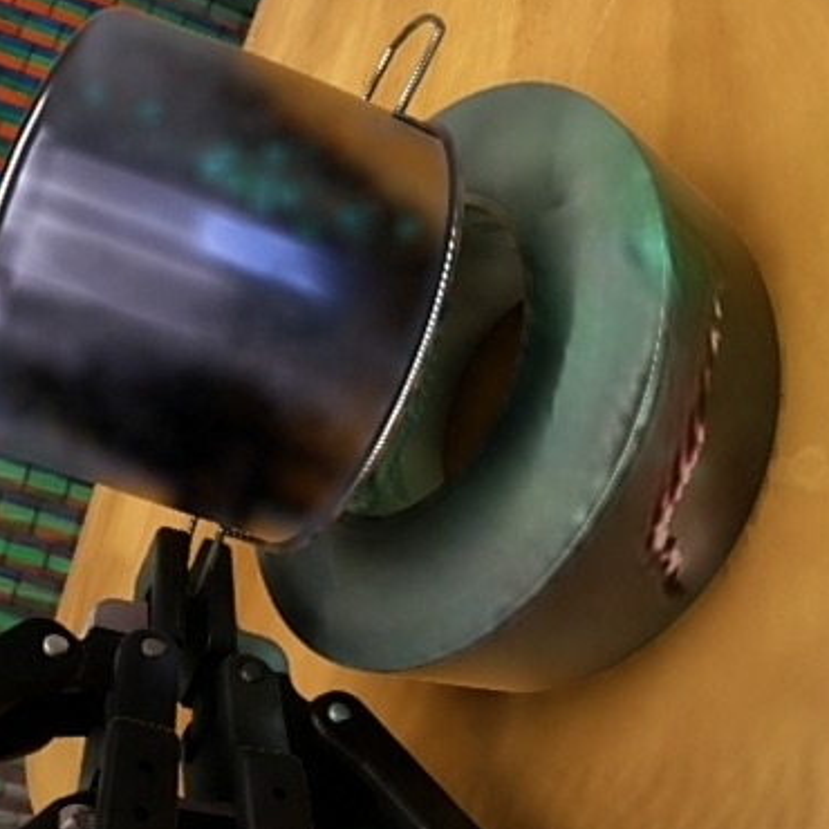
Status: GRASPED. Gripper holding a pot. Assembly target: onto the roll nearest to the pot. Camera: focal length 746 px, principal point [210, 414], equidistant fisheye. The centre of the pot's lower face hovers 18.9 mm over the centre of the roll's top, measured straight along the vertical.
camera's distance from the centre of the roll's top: 17.0 cm
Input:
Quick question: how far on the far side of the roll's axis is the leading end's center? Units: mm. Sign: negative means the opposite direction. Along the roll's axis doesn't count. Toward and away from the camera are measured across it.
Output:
-5.7
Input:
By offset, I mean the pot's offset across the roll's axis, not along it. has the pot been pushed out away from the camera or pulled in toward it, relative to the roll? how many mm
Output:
pulled in toward the camera, 5.7 mm
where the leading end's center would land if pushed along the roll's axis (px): [413, 363]
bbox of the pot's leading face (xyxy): [256, 124, 466, 554]
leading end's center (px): [344, 332]
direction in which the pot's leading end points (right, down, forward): [0.93, 0.33, 0.15]
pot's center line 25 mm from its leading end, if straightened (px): [239, 288]
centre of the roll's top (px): [402, 353]
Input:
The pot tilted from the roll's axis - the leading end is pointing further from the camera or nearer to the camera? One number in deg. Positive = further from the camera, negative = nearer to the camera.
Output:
-12
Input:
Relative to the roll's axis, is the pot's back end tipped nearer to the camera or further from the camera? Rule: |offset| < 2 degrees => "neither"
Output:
further
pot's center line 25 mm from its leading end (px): [232, 289]
